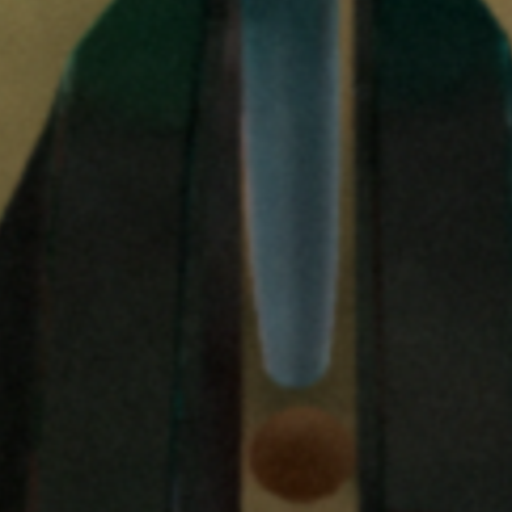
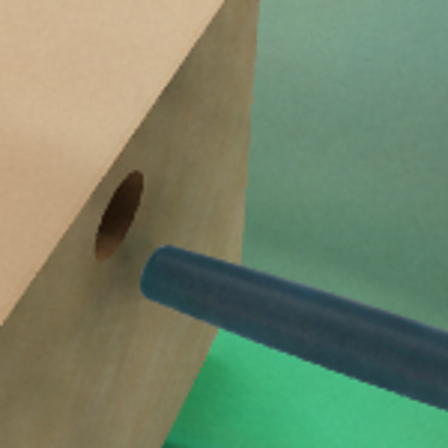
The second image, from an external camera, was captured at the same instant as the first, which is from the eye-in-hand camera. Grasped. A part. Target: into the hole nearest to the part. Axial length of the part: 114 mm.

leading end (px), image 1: (296, 366)
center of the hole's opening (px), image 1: (301, 454)
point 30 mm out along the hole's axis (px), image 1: (308, 273)
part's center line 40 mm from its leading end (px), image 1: (289, 92)
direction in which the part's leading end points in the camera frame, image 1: [-0.01, 0.63, 0.77]
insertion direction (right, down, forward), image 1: [-0.03, 0.62, 0.78]
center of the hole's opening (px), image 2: (119, 215)
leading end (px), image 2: (147, 268)
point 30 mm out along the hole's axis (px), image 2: (440, 327)
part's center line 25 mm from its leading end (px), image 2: (402, 355)
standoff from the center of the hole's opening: 3 mm
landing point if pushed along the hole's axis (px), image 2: (120, 258)
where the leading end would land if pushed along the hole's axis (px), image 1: (295, 381)

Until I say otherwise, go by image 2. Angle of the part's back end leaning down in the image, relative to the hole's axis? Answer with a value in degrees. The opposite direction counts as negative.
-1

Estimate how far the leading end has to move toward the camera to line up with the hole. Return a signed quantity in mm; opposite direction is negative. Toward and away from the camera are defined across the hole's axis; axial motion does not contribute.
5

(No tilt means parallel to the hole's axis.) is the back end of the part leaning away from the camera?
yes

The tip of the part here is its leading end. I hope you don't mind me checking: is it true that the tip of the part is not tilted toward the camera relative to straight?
No

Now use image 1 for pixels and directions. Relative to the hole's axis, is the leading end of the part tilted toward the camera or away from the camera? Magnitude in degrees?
toward, 1 degree

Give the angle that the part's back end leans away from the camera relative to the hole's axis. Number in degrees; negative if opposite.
1
